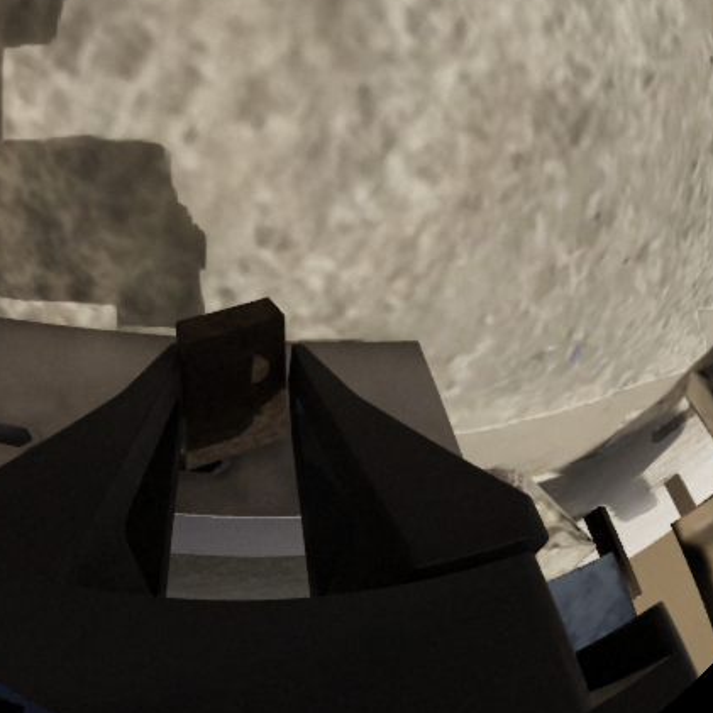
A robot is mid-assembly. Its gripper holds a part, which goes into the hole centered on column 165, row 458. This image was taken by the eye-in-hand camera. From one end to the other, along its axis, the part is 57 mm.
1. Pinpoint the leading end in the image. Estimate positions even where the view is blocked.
(237, 453)
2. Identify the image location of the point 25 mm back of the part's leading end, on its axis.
(235, 404)
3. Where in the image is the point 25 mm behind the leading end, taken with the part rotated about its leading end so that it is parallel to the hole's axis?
(241, 408)
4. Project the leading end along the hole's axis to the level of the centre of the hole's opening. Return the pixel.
(236, 460)
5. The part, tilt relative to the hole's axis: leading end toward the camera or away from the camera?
toward
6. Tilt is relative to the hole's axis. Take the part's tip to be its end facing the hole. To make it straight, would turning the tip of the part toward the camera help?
No
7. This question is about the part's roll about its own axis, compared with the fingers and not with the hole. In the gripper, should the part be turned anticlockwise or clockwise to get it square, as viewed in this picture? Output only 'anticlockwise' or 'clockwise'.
clockwise
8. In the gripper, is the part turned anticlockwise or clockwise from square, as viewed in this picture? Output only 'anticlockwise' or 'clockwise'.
anticlockwise
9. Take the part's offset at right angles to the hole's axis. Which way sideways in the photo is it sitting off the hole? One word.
right
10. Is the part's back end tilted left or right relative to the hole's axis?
left
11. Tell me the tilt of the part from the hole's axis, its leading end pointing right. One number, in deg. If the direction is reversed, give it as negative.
3.8
